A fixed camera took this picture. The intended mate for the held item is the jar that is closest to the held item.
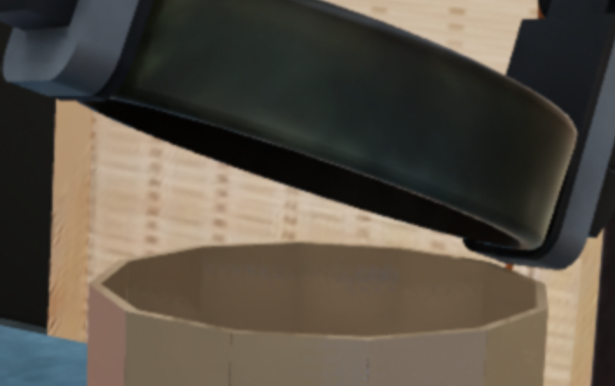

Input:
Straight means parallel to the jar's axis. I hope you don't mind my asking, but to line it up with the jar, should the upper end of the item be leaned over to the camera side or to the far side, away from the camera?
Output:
Camera side
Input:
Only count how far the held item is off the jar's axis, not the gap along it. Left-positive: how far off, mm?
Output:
3.5 mm
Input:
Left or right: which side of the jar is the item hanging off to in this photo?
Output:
left
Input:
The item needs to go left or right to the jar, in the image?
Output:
Right
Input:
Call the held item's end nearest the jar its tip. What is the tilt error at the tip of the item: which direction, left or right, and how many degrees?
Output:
Left, 16.1°
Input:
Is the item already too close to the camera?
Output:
No
